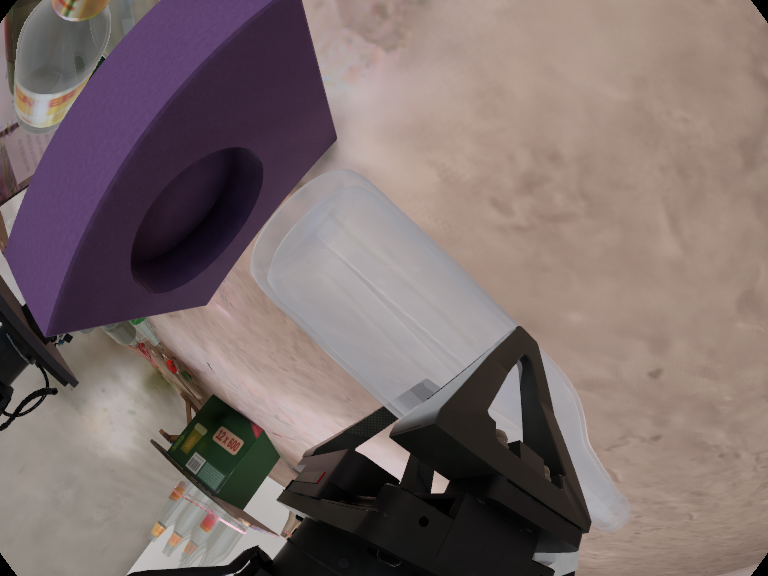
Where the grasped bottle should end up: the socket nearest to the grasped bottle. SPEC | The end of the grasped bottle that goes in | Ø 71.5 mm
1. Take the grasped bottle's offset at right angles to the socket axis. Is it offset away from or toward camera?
Away
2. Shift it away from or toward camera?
Toward
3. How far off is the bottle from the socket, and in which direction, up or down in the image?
30 mm up
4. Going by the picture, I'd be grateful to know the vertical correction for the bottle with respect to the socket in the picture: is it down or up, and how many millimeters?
Down, 30 mm
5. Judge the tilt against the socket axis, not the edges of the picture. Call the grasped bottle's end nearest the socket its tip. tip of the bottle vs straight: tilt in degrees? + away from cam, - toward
+4°
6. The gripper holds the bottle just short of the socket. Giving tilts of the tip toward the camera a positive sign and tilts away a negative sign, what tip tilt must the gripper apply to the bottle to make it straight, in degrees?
+4°
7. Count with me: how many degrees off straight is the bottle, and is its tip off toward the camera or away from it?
4 degrees, away from the camera.
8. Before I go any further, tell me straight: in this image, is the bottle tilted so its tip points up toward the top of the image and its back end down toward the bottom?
Yes
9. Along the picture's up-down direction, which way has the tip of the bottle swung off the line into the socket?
Upward
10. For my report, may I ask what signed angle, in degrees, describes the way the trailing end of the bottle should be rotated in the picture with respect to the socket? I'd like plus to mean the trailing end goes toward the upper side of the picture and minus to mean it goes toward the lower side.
+5°
